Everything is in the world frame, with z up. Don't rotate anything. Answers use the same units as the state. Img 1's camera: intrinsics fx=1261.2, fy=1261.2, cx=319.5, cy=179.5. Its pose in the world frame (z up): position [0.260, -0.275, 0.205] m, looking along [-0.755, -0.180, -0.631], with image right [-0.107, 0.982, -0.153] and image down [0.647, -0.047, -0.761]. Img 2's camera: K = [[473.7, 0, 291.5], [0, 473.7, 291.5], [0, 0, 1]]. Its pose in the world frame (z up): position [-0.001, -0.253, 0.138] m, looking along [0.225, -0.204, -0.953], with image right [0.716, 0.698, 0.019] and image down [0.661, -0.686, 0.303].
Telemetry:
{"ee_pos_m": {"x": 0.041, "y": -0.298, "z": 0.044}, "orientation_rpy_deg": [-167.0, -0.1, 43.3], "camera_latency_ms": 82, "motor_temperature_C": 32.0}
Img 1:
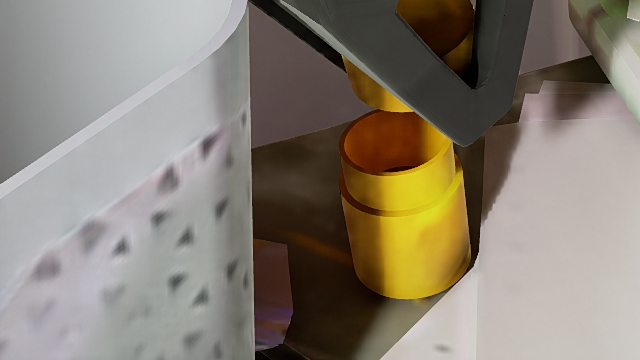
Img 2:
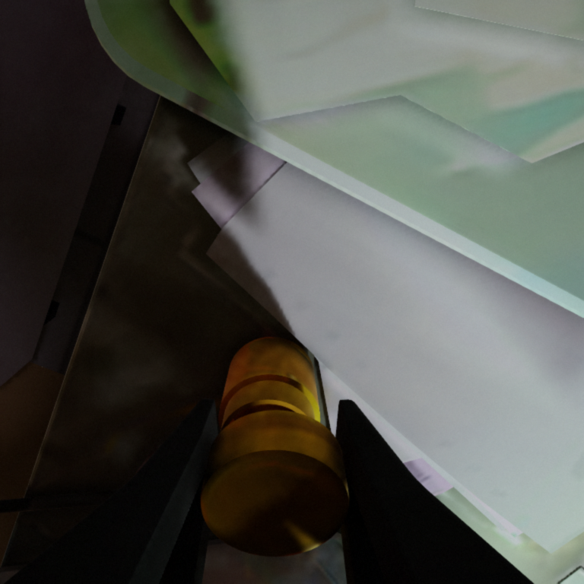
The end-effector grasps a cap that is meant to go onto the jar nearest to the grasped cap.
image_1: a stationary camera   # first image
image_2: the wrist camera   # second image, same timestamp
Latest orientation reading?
[-167.0, -0.1, 43.3]
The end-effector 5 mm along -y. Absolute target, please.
{"x": 0.041, "y": -0.303, "z": 0.044}
